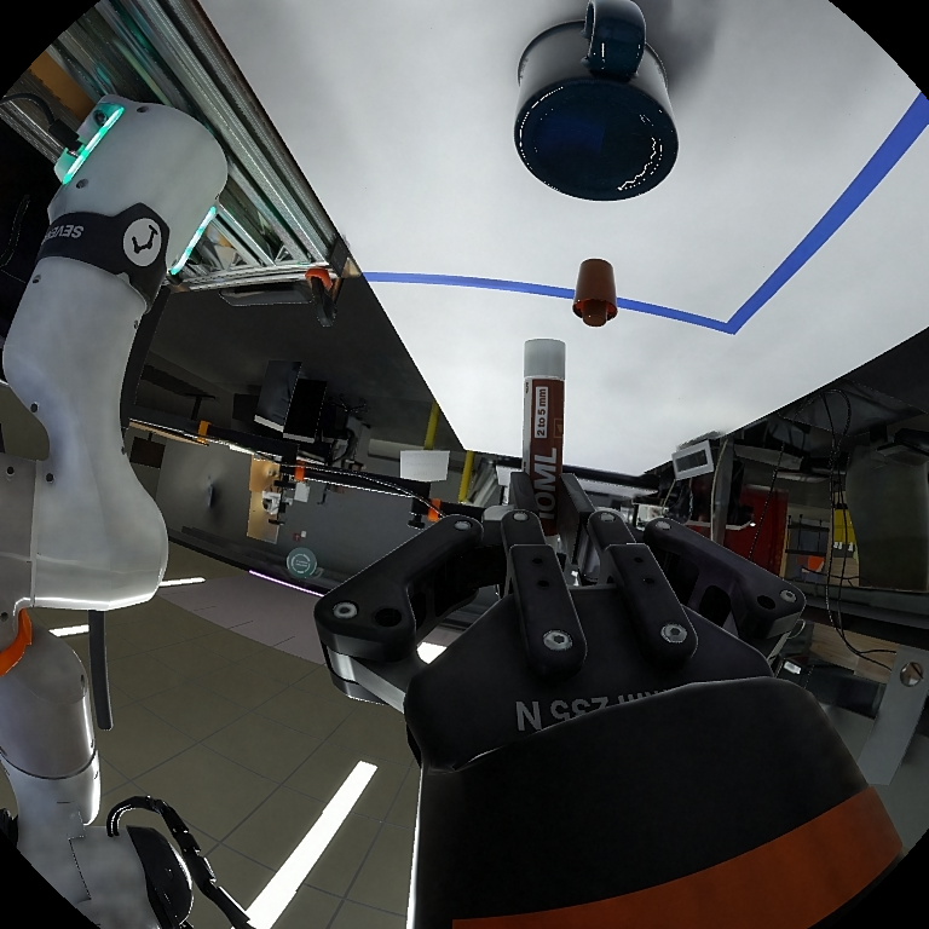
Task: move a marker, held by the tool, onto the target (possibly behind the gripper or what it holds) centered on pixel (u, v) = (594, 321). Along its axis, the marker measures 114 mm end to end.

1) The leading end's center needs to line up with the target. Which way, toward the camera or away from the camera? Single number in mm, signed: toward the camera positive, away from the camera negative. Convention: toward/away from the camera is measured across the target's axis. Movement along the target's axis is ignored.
11.3
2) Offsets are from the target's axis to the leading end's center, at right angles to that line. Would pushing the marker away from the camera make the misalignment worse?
Yes
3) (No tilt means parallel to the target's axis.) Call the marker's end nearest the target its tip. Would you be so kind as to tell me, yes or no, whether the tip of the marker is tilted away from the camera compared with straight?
No
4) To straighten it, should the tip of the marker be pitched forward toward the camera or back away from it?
The tip should be pitched back away from the camera.
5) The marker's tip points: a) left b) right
a
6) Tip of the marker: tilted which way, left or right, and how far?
5° to the left
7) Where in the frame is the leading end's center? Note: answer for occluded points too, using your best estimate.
[544, 343]
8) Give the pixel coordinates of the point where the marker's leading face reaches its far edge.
[545, 347]
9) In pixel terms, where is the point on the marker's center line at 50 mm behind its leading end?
[542, 459]
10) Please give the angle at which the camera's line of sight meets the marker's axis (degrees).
77°
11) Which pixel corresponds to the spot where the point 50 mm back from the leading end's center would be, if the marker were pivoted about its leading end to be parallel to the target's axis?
[530, 456]
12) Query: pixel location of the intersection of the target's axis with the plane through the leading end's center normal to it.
[593, 336]
